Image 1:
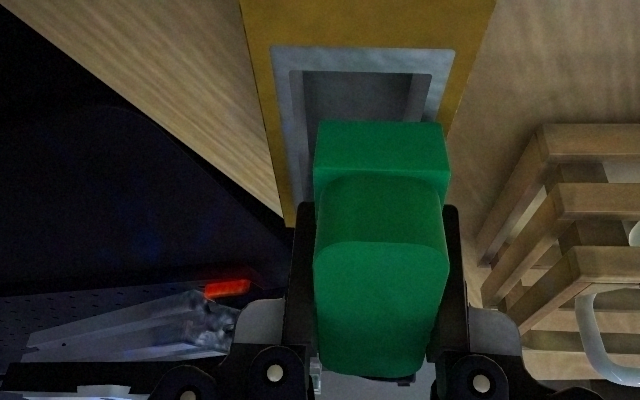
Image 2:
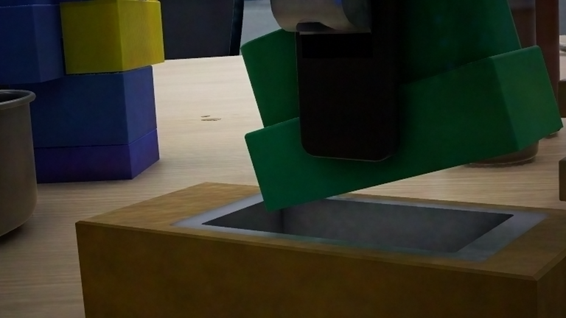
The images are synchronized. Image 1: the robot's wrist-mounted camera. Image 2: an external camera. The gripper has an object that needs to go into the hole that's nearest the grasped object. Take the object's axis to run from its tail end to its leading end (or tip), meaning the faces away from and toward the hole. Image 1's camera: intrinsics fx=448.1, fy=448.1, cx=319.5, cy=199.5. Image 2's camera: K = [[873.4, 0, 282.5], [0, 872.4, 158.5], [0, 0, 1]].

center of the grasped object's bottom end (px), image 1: [373, 207]
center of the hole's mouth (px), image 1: [354, 154]
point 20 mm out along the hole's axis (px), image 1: [352, 214]
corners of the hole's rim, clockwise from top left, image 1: [288, 70], [432, 73], [397, 209], [303, 205]
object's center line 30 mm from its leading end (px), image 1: [374, 291]
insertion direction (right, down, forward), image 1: [0.06, -0.87, 0.49]
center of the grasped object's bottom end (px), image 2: [410, 170]
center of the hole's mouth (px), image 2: [353, 219]
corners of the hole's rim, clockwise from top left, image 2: [199, 224], [279, 195], [515, 214], [454, 253]
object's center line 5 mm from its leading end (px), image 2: [404, 149]
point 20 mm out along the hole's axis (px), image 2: [348, 134]
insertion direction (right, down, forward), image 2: [0.07, 0.98, 0.17]
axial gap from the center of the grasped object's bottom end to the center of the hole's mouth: 1.09 cm
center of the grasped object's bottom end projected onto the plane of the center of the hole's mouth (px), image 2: [412, 217]
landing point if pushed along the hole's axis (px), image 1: [373, 177]

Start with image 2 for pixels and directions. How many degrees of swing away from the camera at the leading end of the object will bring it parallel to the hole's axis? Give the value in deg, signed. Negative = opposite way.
6.9

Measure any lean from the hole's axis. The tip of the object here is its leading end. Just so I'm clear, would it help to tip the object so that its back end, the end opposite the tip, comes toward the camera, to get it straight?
Yes

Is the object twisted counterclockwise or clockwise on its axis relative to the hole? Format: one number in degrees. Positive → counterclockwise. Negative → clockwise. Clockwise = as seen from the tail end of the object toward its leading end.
1.4
